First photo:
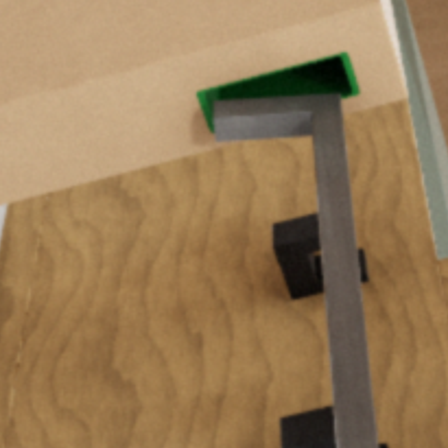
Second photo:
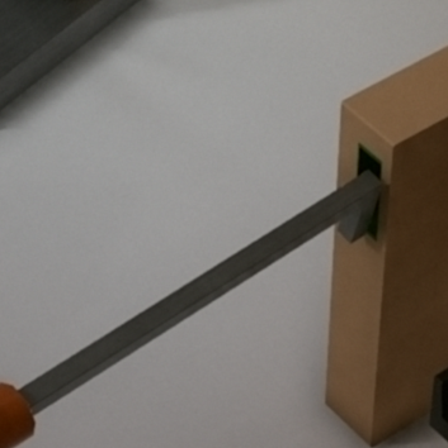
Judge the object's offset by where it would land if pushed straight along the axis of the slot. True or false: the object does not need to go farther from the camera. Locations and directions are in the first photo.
True
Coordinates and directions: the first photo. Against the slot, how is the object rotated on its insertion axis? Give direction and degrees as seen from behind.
Clockwise 13°
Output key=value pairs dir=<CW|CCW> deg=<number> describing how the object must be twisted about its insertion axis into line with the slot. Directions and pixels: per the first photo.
dir=CCW deg=13
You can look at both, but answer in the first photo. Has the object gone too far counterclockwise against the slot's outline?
No
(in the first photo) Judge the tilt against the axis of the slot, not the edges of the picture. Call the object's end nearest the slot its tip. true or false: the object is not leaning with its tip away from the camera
true
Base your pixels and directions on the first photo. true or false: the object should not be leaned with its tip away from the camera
false
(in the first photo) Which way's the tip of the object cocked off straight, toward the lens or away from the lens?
Toward
